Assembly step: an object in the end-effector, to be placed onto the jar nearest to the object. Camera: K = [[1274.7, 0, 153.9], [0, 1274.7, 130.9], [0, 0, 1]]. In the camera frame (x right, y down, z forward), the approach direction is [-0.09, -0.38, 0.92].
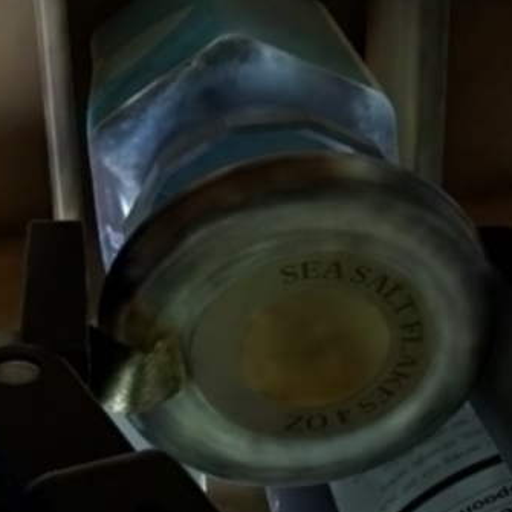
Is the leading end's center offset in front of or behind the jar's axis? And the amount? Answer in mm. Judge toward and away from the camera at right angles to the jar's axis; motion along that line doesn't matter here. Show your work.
Leading end at (294, 315), jar at (272, 258)
Gap along the axis ≈ 24.4 mm
Pushed straight on, it lands at (262, 227)
Its miss has a component of 32.1 px toward the viewer
Scale that way ≈ 6.04 px/mm
Offset = 32.1 / 6.04 = 5.3 mm
So: 5.3 mm in front

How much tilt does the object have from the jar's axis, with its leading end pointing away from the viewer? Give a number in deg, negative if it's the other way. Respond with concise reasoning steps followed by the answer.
If it were straight, the object would be seen about 33° from end-on
It's seen about 41° from end-on
Its rear end leans 41 - 33 = 8° away from the viewer, so its leading end points toward the viewer
So: -8

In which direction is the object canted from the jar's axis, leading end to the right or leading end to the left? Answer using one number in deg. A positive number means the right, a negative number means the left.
4
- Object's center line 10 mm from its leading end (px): (308, 368)
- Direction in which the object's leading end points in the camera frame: [-0.07, -0.52, 0.85]
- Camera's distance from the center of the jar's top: 18.8 cm
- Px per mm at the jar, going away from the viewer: 6.0
